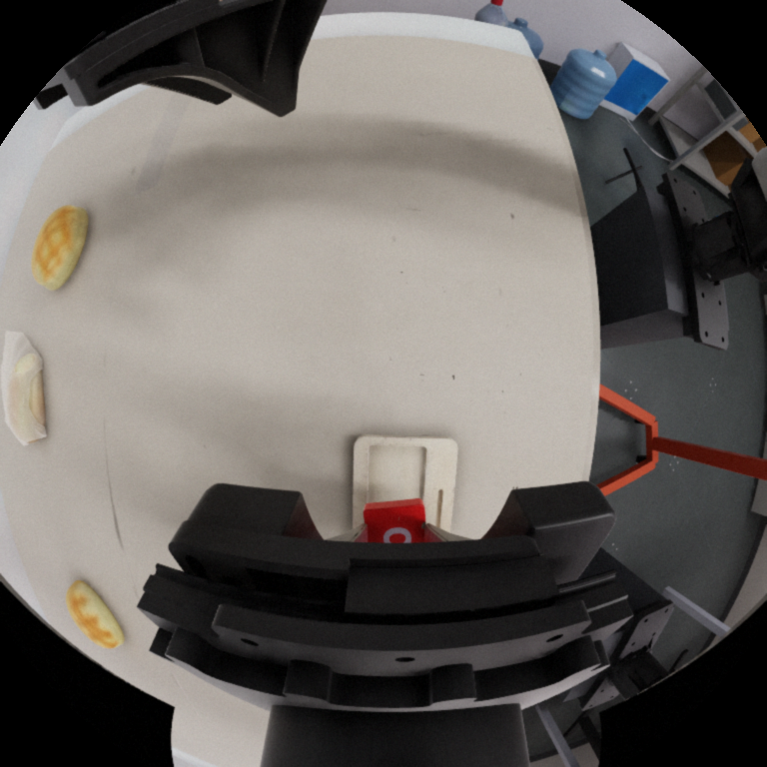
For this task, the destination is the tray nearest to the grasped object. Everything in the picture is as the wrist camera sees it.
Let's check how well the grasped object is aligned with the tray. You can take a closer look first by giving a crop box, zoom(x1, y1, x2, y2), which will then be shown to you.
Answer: zoom(290, 420, 500, 630)
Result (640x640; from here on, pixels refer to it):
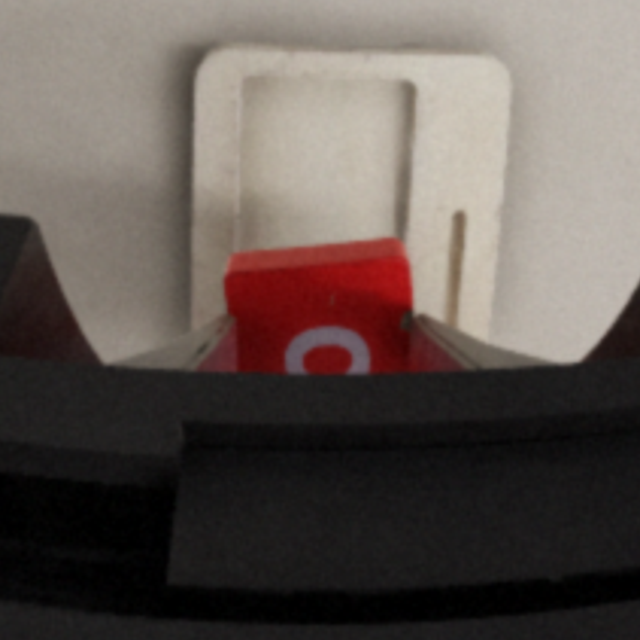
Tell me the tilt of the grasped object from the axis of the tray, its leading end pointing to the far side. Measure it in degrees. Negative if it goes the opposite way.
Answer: 0
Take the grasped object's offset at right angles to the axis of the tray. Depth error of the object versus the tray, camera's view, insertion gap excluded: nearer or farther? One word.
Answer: farther
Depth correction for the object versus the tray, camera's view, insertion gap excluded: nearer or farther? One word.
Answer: nearer
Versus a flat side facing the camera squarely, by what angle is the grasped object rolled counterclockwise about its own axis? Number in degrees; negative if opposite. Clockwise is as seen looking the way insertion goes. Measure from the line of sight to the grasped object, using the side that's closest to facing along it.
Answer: 4
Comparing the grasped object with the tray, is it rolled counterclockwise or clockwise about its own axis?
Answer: counterclockwise
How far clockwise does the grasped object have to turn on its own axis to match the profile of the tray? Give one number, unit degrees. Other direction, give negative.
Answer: 8
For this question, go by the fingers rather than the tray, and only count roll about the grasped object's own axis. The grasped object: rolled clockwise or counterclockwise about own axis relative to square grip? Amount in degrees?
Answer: counterclockwise, 6 deg
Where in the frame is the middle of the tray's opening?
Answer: [321, 246]
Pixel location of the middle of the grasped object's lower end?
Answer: [323, 323]
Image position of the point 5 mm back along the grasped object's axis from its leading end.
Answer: [324, 336]
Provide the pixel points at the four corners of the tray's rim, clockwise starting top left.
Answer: [239, 74], [418, 79], [395, 394], [231, 389]
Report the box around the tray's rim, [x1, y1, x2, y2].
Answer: [231, 74, 418, 394]
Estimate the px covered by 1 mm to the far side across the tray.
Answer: 4.6
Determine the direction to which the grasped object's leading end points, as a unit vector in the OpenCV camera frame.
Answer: [0.03, -0.01, 1.00]
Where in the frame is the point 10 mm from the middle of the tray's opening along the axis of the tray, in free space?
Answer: [322, 265]
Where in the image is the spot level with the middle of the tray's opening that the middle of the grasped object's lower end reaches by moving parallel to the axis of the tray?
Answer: [321, 277]
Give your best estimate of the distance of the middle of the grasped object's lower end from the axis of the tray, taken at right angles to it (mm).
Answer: 7.0 mm
